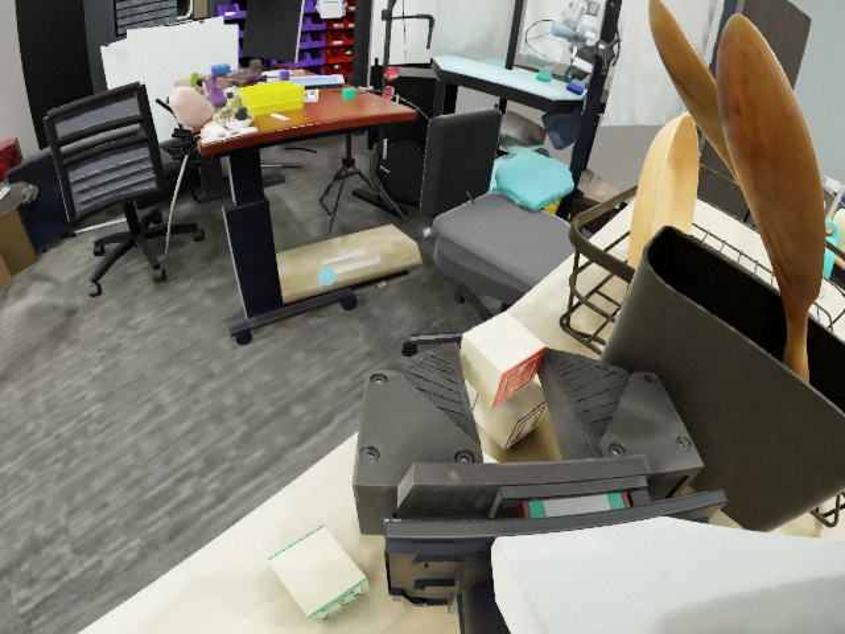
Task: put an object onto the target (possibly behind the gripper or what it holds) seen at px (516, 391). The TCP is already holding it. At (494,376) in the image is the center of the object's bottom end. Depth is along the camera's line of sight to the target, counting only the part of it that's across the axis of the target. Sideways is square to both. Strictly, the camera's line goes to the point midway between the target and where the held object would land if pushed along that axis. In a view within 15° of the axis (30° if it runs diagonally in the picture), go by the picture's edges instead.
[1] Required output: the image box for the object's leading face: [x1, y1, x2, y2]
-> [456, 347, 532, 409]
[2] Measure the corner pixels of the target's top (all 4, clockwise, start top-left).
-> (479,385), (515,363), (552,397), (517,423)
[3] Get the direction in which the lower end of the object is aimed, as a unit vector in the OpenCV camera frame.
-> [-0.03, 0.71, 0.71]
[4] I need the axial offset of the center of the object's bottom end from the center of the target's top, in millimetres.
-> 8.7 mm
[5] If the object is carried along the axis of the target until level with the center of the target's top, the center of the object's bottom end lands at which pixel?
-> (491,386)
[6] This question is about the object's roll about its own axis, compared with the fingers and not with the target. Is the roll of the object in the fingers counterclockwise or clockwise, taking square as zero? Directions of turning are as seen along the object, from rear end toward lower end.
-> counterclockwise
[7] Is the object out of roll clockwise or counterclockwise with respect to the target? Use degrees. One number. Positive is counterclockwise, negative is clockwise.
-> -2
